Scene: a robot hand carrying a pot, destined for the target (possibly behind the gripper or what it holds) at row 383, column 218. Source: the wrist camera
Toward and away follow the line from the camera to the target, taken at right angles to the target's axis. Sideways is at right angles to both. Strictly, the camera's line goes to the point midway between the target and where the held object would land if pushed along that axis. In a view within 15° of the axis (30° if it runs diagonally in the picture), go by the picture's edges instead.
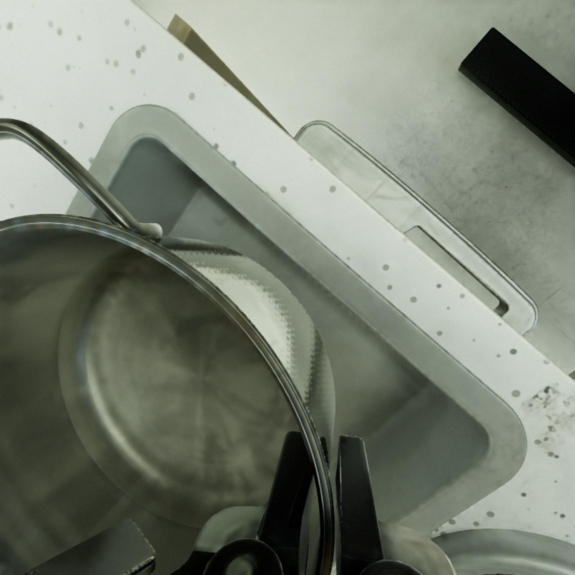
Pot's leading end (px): [200, 376]
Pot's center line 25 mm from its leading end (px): [165, 405]
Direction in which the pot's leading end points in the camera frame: [0.26, -0.16, 0.95]
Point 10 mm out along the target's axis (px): [210, 392]
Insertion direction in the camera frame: [0.25, -0.18, 0.95]
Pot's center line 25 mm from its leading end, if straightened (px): [165, 406]
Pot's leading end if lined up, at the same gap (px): [187, 416]
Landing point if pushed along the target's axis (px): [231, 349]
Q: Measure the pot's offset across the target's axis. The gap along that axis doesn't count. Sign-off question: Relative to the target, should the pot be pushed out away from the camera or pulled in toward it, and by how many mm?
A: Out away from the camera, 20 mm
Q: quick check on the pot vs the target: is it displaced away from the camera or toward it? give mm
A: toward the camera, 20 mm
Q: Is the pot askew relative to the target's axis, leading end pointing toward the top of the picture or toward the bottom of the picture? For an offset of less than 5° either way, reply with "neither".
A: neither
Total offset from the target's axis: 22 mm
